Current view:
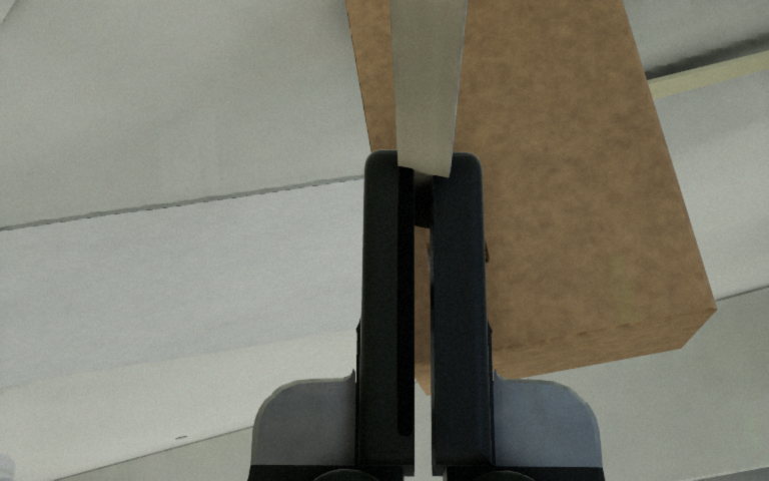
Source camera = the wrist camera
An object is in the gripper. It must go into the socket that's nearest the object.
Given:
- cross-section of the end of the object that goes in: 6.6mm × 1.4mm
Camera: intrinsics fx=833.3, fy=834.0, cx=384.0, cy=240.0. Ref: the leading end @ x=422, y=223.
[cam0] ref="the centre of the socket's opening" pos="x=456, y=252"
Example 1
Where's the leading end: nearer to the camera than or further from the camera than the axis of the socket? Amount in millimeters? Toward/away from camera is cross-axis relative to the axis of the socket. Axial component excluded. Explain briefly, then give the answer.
Leading end at x=422, y=223, socket at x=456, y=252
Gap along the axis ≈ 23.6 mm
Pushed straight in, it lands at x=436, y=269
Its miss has a component of 11.2 px nearer to the camera
Scale that way ≈ 5.39 px/mm
Offset = 11.2 / 5.39 = 2.1 mm
So: 2.1 mm nearer
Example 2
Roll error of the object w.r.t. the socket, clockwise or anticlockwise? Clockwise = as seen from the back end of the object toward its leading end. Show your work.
Across its leading end, its midline runs from x=404, y=220 to x=441, y=227
Matched to the socket, that would run from x=404, y=226 to x=441, y=220
So it's rolled about 22° clockwise
So: clockwise
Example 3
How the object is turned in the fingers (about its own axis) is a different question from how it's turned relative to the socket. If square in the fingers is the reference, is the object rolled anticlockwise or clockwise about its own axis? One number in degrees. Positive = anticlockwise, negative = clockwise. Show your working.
Across its leading end, its midline runs from x=404, y=220 to x=441, y=227
Square in the fingers, that would run from x=404, y=223 to x=441, y=223
So it's rolled about 12° clockwise
So: -12
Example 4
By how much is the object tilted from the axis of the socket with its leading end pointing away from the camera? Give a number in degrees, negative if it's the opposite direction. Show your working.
If it were straight, the object would be seen about 21° from end-on
It's seen about 20° from end-on
Its back end leans 21 - 20 = 1° nearer to the camera, so its leading end points further from the camera
So: 1
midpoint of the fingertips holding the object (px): x=422, y=191
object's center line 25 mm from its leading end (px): x=424, y=154
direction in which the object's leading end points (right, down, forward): [0.03, 0.32, 0.95]
